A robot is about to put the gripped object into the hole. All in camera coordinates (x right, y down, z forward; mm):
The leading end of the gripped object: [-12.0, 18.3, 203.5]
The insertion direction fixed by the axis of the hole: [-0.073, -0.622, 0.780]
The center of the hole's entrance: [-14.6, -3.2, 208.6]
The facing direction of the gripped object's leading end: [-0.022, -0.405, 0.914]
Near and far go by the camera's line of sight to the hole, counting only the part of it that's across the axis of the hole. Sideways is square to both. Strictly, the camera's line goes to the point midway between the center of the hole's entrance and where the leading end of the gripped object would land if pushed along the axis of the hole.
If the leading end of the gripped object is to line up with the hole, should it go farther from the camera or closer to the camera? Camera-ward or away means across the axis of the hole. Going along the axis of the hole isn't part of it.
Closer
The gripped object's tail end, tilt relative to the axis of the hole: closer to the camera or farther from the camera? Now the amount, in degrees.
15° closer
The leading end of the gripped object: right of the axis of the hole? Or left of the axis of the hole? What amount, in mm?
1.5 mm right
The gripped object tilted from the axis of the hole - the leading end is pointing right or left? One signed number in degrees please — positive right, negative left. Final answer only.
+3
